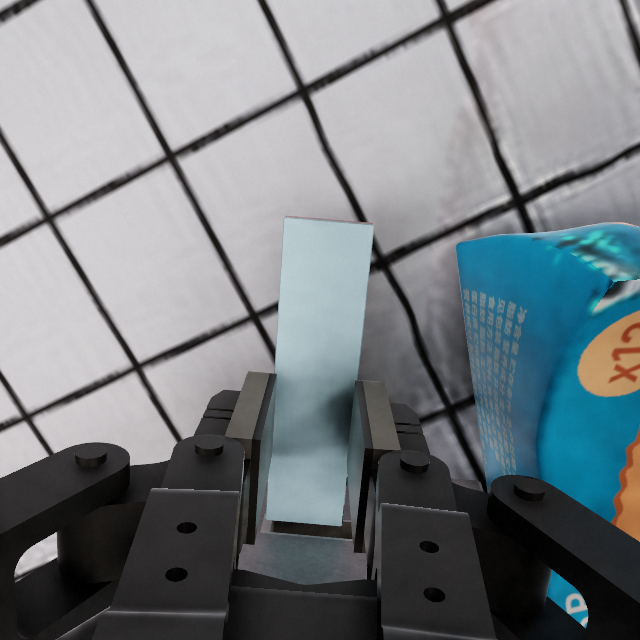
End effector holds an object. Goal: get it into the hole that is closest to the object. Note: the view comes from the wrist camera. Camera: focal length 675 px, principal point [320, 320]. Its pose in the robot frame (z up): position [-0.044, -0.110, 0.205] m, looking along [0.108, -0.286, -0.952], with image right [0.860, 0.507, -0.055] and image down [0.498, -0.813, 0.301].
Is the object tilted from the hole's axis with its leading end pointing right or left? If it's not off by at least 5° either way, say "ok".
ok
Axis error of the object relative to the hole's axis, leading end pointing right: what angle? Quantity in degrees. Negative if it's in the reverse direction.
-1
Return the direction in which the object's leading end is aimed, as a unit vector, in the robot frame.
[0.44, -0.90, -0.04]
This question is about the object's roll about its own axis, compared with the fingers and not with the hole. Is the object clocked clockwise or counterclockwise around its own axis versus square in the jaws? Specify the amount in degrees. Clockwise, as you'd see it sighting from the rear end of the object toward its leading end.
Clockwise, 1°
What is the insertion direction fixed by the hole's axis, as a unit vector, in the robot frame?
[0.45, -0.89, 0.00]
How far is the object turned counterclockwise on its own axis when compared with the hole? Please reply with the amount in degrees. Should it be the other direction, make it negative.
1
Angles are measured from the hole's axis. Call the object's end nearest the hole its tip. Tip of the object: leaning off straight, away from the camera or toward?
Away
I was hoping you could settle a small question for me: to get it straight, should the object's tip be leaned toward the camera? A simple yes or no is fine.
Yes
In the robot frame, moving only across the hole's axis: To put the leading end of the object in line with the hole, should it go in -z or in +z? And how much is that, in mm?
0 mm
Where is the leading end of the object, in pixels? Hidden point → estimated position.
[304, 518]
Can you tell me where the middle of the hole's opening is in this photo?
[317, 527]
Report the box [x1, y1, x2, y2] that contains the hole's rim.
[269, 515, 362, 540]
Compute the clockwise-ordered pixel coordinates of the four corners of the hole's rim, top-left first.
[273, 515], [362, 523], [362, 540], [269, 531]
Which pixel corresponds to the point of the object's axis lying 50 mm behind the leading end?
[319, 334]
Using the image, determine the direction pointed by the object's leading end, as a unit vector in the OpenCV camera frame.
[-0.08, 0.93, 0.35]
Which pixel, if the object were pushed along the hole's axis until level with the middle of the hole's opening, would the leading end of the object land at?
[303, 525]
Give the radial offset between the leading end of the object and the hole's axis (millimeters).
3 mm
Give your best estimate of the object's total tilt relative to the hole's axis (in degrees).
3°
